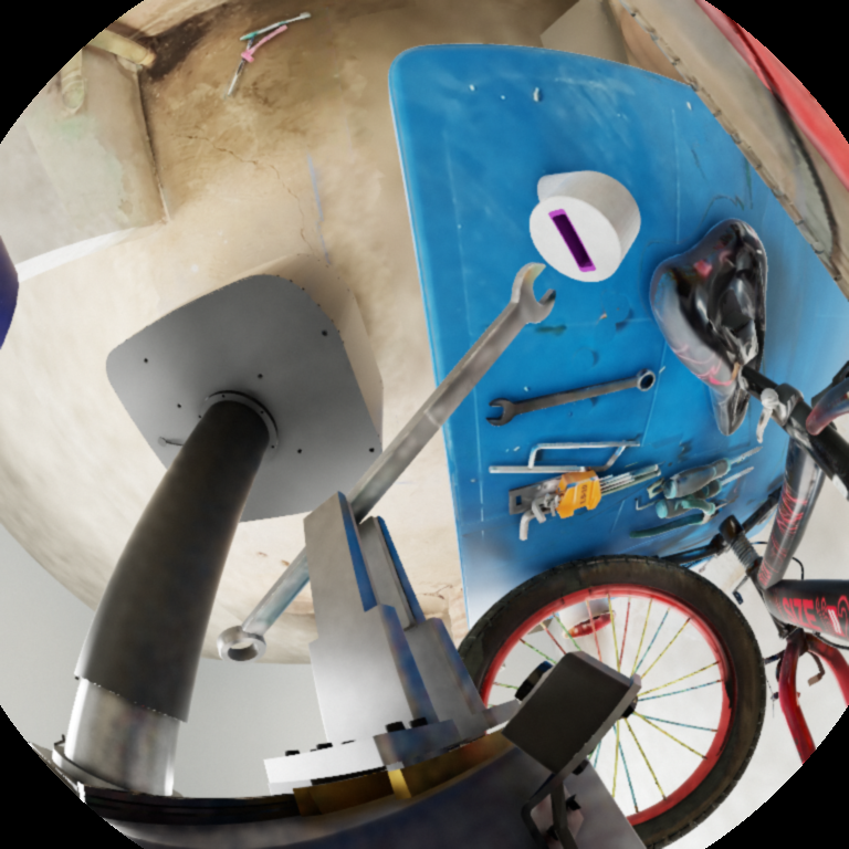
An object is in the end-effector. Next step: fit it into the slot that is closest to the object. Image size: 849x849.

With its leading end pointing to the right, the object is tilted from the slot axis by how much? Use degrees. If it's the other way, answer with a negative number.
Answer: 1
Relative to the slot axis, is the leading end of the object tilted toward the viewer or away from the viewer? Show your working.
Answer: Leading end at (547, 277)
50 mm back along its center line: (487, 349)
If it were straight, that would be at (491, 347)
The difference has a component of 3.2 px away from the viewer
At about 1.08 px/mm, that's 3.2 / 1.08 = 3.0 mm
Its back end leans asin(3.0 / 50) = 3° that way, so its leading end points toward the viewer
Final answer: Toward
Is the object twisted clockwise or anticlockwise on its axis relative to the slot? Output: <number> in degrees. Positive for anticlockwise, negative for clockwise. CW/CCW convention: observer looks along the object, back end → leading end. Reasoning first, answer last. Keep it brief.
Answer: Across its leading end, its midline runs from (541, 261) to (554, 293)
Matched to the slot, that would run from (538, 261) to (557, 293)
So it's rolled about 12° clockwise
Final answer: -12
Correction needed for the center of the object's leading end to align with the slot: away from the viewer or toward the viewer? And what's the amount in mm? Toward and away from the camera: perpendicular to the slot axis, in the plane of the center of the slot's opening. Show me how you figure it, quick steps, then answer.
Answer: Leading end at (547, 277), slot at (573, 241)
Gap along the axis ≈ 29.7 mm
Pushed straight in, it lands at (572, 246)
Its miss has a component of 4.3 px away from the viewer
Scale that way ≈ 1.35 px/mm
Offset = 4.3 / 1.35 = 3.2 mm
Final answer: 3.2 mm toward
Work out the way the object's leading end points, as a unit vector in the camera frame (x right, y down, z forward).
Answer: [0.64, -0.76, 0.13]
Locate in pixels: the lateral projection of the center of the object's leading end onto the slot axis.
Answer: (547, 272)
